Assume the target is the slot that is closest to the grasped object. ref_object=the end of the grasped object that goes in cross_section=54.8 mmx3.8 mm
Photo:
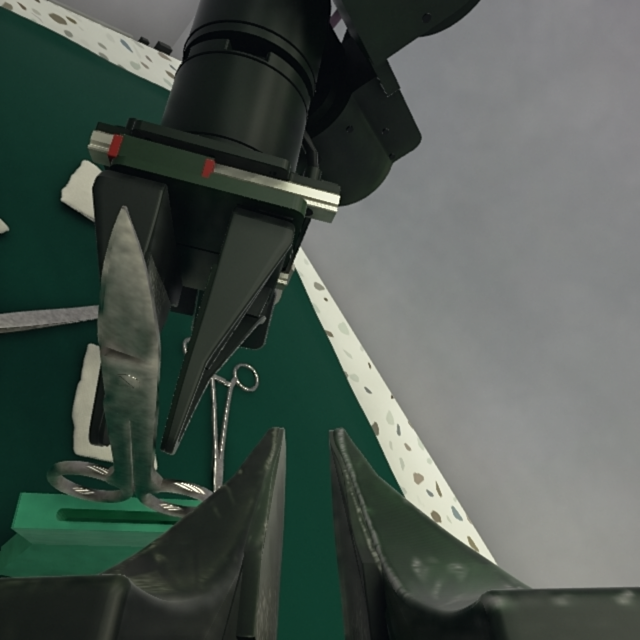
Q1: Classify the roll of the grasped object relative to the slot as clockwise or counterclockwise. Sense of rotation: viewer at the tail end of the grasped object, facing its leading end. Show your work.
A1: Across its leading end, its midline runs from [75, 493] to [193, 515]
Matched to the slot, that would run from [72, 502] to [195, 507]
So it's rolled about 8° clockwise
Answer: clockwise
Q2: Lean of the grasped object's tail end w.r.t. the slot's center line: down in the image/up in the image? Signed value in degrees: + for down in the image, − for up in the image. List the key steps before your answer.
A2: Leading end at [135, 504]
50 mm back along its center line: [133, 448]
If it were straight, that would be at [130, 467]
The difference has a component of 18.7 px up in the image
At about 3.76 px/mm, that's 18.7 / 3.76 = 5.0 mm
Its tail end leans asin(5.0 / 50) = 6° that way, so its leading end points down in the image
Answer: -6
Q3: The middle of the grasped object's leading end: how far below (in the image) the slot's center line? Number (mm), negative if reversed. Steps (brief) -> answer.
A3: Leading end at [135, 504], slot at [136, 517]
Gap along the axis ≈ 20.5 mm
Pushed straight in, it lands at [137, 515]
Its miss has a component of 1.7 px up in the image
Scale that way ≈ 2.84 px/mm
Offset = 1.7 / 2.84 = 0.6 mm
Answer: -0.6
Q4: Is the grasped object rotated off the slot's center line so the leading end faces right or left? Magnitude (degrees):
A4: 0 degrees
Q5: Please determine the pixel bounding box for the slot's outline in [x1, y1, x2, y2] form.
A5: [54, 507, 212, 526]
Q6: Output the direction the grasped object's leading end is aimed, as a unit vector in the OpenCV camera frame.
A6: [-0.26, 0.57, 0.78]
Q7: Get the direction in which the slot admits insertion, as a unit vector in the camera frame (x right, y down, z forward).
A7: [-0.26, 0.48, 0.84]
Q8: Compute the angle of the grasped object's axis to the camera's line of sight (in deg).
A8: 17 degrees
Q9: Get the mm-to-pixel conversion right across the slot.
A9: 2.8
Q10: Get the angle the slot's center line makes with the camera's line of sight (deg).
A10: 10 degrees
